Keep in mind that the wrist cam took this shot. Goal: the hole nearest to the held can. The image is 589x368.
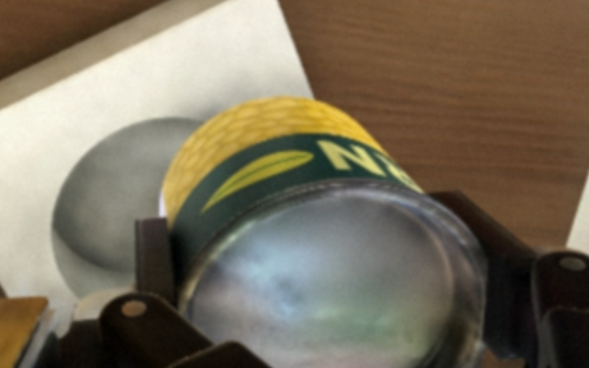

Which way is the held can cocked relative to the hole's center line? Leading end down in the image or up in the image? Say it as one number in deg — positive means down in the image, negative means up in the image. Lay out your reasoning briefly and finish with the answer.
Leading end at [274, 205]
50 mm back along its center line: [325, 315]
If it were straight, that would be at [363, 296]
The difference has a component of 15.9 px down in the image
At about 4.34 px/mm, that's 15.9 / 4.34 = 3.7 mm
Its tail end leans asin(3.7 / 50) = 4° that way, so its leading end points up in the image
So: -4
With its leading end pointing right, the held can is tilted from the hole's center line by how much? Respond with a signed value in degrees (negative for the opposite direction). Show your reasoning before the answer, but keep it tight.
Leading end at [274, 205]
50 mm back along its center line: [325, 315]
If it were straight, that would be at [363, 296]
The difference has a component of 35.0 px left
At about 4.49 px/mm, that's 35.0 / 4.49 = 7.8 mm
Its tail end leans asin(7.8 / 50) = 9° that way, so its leading end points right
So: 9
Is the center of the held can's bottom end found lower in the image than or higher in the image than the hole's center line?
Higher
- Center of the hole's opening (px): [165, 226]
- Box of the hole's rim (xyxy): [51, 117, 271, 326]
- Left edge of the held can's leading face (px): [159, 208]
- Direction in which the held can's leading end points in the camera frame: [-0.09, -0.34, 0.94]
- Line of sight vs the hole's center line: 27°
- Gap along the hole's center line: 12.5 mm
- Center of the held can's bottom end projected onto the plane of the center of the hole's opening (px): [258, 189]
